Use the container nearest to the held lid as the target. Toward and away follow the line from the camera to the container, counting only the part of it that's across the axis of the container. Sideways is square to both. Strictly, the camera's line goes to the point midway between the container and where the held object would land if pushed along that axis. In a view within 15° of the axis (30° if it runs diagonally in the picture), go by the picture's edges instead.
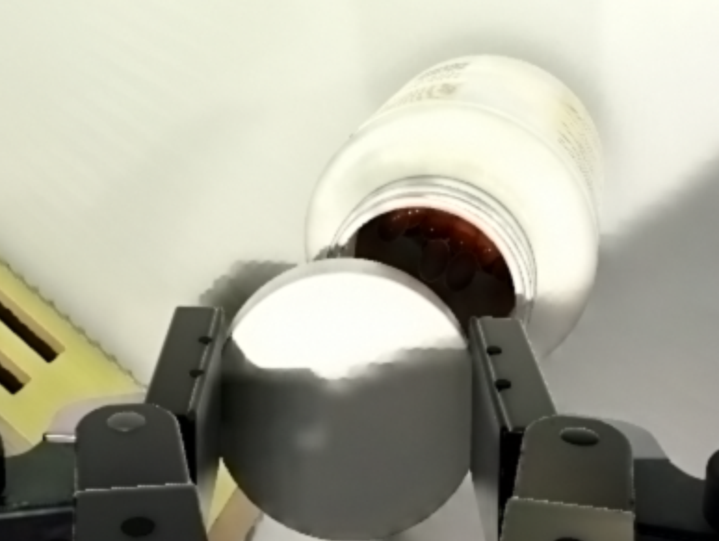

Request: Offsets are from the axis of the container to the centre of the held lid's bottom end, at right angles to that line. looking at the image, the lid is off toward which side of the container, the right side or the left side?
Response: the left side
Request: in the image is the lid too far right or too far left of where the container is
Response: too far left
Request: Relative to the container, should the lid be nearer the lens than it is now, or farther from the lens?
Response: Nearer
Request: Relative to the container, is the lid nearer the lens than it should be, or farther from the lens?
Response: Farther
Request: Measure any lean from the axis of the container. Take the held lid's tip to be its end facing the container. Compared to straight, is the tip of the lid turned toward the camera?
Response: No
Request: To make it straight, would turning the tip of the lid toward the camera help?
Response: Yes
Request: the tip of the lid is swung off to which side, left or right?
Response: left
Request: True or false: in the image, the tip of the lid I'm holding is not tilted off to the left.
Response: False
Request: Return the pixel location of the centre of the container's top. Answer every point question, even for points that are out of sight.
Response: (422, 294)
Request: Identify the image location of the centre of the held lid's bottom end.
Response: (345, 387)
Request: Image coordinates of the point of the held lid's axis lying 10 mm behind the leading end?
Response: (345, 405)
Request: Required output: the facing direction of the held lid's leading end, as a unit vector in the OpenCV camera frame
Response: [0.08, -0.04, 1.00]
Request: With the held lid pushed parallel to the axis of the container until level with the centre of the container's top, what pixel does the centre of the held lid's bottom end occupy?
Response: (382, 319)
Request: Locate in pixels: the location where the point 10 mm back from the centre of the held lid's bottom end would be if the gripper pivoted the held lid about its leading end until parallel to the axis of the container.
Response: (329, 416)
